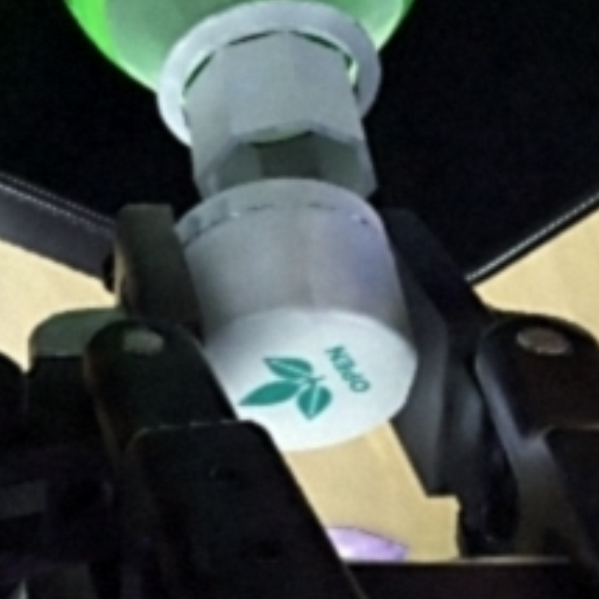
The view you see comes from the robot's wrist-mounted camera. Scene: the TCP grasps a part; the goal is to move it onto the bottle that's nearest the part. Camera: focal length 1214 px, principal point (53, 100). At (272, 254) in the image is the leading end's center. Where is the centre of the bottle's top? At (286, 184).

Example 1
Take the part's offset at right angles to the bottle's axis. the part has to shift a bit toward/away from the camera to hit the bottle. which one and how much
toward, 4.8 mm

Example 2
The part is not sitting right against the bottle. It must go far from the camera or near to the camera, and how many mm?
Near to the camera, by 4.8 mm.

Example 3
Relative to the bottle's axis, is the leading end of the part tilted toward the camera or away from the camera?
away

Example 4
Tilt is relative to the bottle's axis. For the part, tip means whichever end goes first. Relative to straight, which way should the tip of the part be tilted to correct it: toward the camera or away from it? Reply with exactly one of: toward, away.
toward

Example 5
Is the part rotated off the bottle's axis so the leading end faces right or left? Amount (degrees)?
1° left

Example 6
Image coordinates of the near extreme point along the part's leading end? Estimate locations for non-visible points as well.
(257, 178)

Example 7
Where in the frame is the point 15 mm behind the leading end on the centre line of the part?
(289, 347)

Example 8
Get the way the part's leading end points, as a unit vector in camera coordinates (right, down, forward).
[-0.01, -0.67, 0.75]

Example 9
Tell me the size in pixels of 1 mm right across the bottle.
7.6

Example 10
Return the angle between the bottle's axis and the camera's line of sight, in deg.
49

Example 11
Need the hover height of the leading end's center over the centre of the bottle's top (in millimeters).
7.7

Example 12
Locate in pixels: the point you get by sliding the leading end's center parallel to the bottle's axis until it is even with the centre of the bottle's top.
(264, 210)
